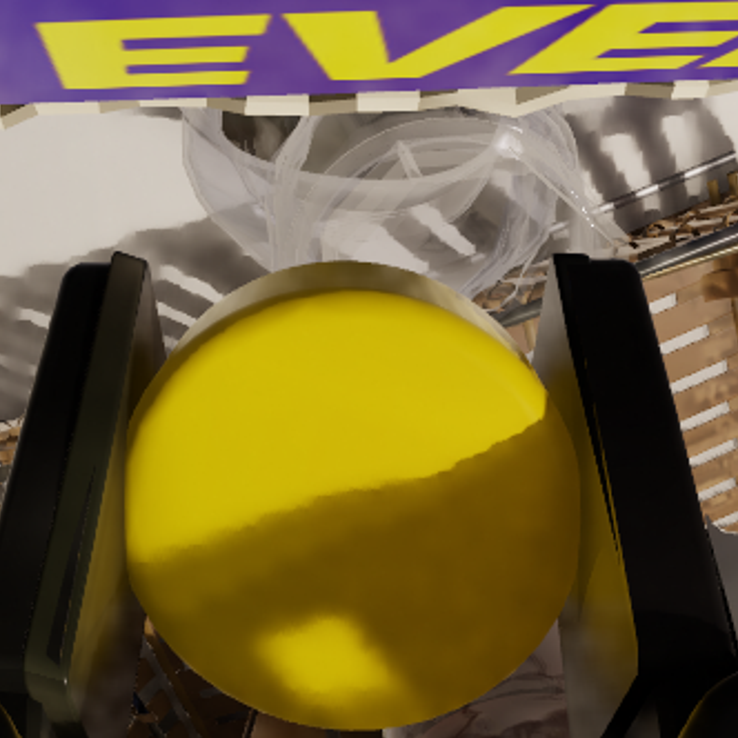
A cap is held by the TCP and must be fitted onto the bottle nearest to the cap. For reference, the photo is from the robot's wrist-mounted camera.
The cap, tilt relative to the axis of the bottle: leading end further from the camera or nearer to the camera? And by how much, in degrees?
13 degrees further

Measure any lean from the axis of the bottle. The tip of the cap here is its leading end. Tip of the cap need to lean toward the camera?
Yes

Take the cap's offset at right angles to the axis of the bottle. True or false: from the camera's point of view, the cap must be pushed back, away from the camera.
False

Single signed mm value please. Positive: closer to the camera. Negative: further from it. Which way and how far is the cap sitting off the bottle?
-5.9

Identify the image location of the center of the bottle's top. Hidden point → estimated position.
(480, 312)

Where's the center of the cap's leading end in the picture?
(350, 466)

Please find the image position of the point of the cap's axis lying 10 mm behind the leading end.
(350, 501)

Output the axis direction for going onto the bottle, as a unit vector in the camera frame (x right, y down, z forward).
[-0.03, -0.15, 0.99]

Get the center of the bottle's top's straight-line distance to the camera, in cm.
10.6 cm

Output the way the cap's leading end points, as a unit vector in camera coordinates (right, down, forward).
[0.03, 0.07, 1.00]

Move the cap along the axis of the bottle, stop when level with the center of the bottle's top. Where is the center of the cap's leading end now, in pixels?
(343, 410)
